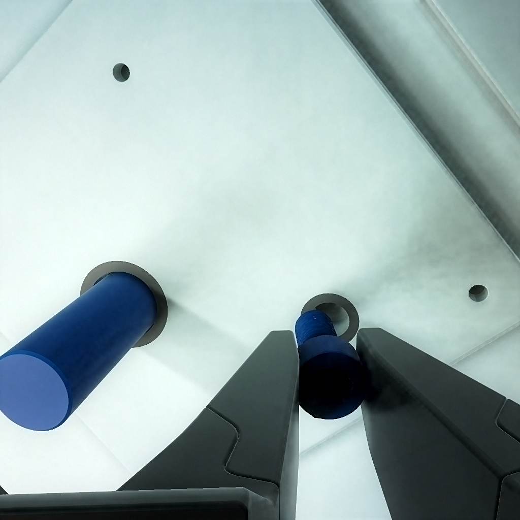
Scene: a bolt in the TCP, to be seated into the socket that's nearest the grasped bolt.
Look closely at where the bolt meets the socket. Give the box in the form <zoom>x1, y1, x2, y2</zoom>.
<zoom>220, 260, 370, 410</zoom>
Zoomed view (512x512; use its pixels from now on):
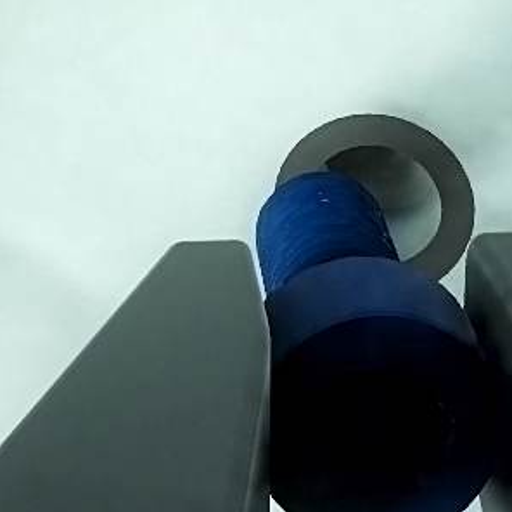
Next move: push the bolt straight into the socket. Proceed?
Not yet. Tilt the bolt's back end 11.5° to the left and 6.6° away from the viewer, pivoting on its leading end. Move the bolt 3.0 mm to the right. Then guide it straight in.
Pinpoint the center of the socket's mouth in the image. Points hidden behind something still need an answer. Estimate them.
(373, 208)
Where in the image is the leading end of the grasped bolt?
(318, 228)
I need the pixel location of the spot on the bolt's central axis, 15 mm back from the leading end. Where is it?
(346, 324)
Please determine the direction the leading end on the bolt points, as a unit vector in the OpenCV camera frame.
[-0.02, -0.25, 0.97]
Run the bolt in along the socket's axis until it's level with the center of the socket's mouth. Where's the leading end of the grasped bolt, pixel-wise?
(328, 193)
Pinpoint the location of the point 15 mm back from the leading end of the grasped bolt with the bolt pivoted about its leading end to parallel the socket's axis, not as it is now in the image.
(286, 339)
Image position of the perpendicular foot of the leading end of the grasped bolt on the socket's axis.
(364, 244)
